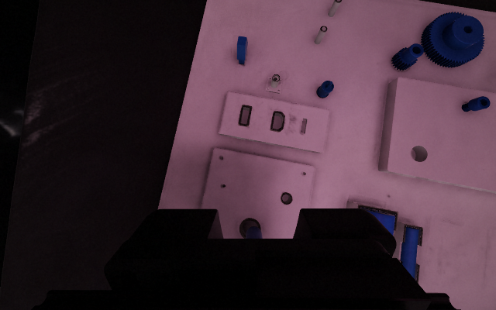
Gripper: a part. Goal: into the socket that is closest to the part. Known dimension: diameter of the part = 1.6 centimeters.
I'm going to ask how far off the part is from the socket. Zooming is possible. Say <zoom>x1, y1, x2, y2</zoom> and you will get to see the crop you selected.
<zoom>190, 190, 290, 290</zoom>
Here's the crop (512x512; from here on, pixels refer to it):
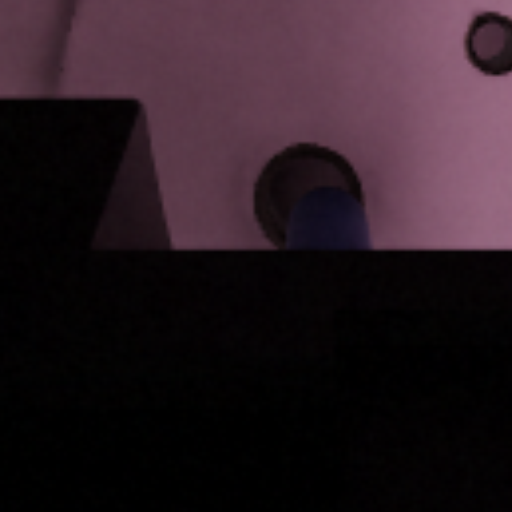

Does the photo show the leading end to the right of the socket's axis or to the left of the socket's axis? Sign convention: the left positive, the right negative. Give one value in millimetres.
-3.7

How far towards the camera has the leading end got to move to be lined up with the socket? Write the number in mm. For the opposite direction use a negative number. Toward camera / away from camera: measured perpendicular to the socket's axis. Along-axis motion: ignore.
4.0

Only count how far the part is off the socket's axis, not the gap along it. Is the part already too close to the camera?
No
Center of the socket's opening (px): [308, 199]
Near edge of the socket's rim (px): [307, 156]
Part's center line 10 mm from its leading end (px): [328, 246]
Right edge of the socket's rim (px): [350, 198]
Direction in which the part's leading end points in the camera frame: [0.02, 0.10, 1.00]
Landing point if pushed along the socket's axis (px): [327, 219]
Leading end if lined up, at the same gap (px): [308, 207]
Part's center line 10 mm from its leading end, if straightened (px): [329, 246]
